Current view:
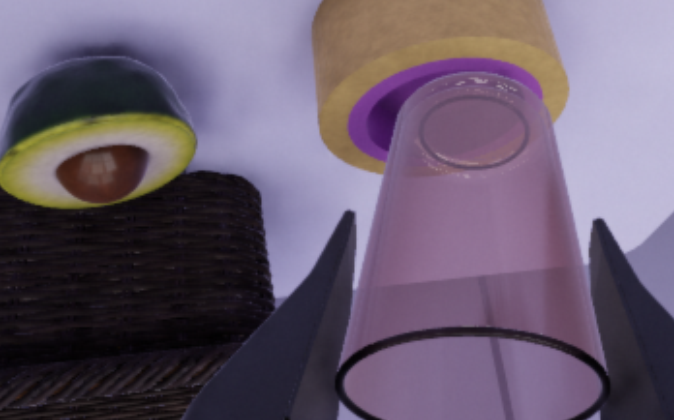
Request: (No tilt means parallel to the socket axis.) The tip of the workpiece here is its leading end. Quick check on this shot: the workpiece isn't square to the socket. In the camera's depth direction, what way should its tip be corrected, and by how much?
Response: Toward the camera, 12.6°

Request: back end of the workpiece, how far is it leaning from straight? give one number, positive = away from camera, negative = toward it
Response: -12.6°

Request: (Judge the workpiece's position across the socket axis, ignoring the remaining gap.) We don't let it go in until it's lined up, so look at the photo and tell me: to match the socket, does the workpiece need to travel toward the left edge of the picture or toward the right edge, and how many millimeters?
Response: Toward the left edge, 9.2 mm

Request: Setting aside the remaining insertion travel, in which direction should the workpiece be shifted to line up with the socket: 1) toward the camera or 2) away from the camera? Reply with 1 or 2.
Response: 2

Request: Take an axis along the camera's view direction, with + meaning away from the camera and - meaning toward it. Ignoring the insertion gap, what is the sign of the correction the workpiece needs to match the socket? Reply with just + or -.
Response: +

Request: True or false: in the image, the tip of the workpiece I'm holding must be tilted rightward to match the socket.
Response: False
